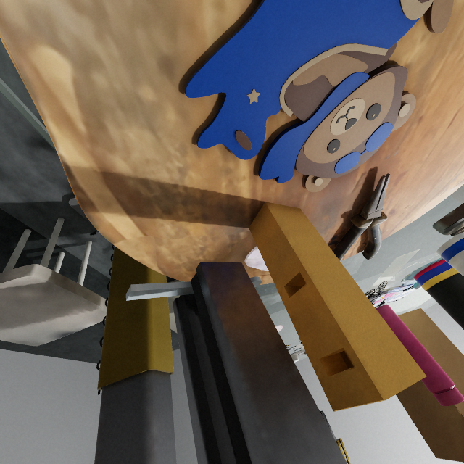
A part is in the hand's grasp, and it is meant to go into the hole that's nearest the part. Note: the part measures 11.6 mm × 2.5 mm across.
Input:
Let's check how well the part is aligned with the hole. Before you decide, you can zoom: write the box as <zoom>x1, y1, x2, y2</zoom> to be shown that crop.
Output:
<zoom>220, 230, 320, 330</zoom>
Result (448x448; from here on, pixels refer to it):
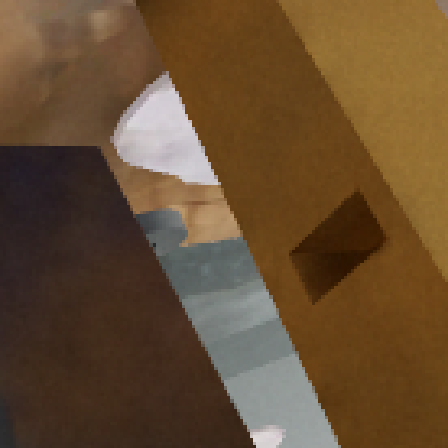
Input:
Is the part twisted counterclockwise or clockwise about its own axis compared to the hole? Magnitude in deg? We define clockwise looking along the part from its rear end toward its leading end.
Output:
Clockwise, 6°
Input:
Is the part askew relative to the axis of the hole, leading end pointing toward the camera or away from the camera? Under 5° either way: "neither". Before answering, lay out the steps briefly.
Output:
If it were straight, the part would be seen about 54° from end-on
It's seen about 45° from end-on
Its rear end leans 54 - 45 = 9° toward the camera, so its leading end points away from the camera
So: Away
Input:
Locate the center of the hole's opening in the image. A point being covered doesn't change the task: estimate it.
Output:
(335, 247)
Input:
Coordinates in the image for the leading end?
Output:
(174, 237)
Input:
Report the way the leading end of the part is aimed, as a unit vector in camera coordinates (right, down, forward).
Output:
[0.79, 0.10, 0.60]
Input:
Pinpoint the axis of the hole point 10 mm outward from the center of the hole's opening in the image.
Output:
(279, 250)
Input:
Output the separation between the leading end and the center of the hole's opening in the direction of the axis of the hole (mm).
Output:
26.5 mm
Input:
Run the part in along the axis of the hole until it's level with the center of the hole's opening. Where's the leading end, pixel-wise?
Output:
(330, 231)
